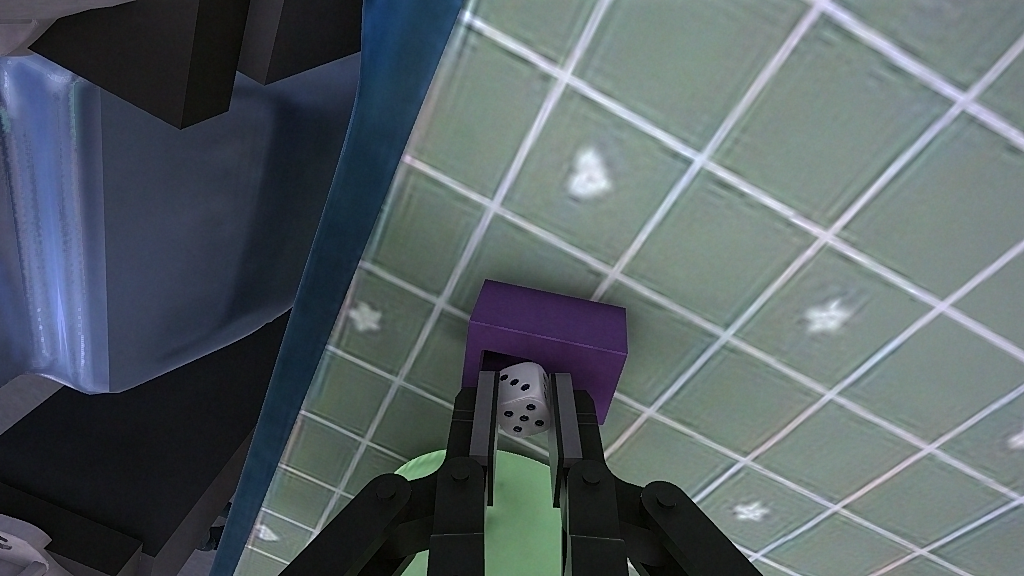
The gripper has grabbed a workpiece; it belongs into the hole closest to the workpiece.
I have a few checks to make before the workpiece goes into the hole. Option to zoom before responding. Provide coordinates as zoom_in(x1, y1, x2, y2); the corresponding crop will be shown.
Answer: zoom_in(440, 310, 620, 490)
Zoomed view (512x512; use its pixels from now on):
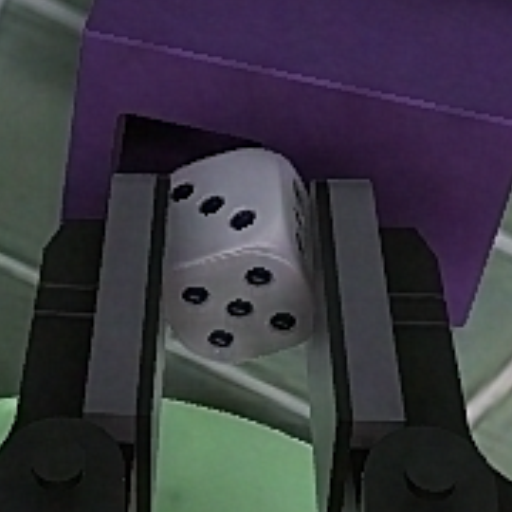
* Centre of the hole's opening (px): (180, 182)
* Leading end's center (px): (238, 203)
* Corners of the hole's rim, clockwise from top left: (117, 111), (264, 142), (241, 249), (102, 219)
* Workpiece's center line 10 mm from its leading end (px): (238, 262)
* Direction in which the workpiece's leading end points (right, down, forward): [0.01, -0.54, 0.84]
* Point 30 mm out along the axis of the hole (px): (134, 366)
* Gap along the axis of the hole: 2.4 mm
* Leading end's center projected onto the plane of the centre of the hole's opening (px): (240, 190)
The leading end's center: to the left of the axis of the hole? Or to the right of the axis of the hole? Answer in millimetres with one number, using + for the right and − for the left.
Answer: 7.5
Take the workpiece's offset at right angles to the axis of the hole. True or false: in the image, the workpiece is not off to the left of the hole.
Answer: True
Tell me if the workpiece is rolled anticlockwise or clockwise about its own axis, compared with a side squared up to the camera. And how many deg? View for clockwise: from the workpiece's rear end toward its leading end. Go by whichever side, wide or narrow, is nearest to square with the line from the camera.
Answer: Anticlockwise, 21 degrees
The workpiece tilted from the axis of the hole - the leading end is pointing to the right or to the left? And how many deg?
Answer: Left, 8 degrees
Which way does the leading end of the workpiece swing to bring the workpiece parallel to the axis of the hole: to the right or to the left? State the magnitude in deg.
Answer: Right, 8 degrees
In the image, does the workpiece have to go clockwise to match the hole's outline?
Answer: Yes.
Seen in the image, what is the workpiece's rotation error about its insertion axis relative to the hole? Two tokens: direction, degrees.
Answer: anticlockwise 31
